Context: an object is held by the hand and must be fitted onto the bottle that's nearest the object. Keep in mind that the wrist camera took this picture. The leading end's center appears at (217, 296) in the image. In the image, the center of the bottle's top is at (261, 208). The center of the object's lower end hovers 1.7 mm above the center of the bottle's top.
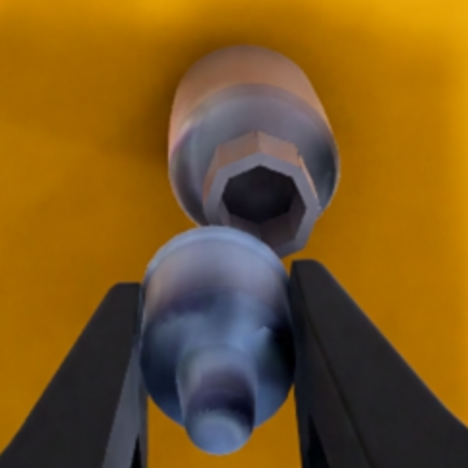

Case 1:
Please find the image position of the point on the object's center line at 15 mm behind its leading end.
(219, 381)

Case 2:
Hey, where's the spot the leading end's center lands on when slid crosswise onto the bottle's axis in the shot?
(262, 214)

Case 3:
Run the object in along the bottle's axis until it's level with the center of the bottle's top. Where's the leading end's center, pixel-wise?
(217, 289)

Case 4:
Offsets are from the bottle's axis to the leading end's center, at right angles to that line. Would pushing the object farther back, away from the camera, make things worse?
Yes

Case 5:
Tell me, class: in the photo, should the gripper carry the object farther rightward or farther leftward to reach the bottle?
It should carry it farther rightward.

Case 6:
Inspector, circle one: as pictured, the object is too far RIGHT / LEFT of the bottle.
Left

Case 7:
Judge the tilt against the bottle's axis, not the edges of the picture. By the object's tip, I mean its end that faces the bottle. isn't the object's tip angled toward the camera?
yes

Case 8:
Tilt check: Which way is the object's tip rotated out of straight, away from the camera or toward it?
The tip is rotated 5° toward the camera.
